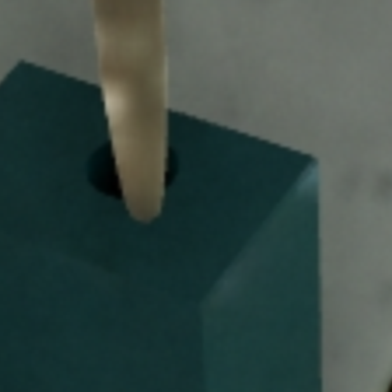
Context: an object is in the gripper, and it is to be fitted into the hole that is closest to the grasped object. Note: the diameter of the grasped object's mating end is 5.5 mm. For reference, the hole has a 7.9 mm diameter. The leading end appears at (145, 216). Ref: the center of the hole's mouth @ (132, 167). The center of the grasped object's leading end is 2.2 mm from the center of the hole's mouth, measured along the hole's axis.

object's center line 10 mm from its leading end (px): (137, 122)
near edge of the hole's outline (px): (134, 199)
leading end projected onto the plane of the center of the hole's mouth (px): (146, 235)
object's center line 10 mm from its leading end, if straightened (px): (138, 123)
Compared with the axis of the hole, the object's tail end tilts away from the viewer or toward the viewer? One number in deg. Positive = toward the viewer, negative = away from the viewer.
-1
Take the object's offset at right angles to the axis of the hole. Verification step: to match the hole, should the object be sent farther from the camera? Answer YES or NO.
YES
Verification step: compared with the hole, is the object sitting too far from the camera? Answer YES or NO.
NO
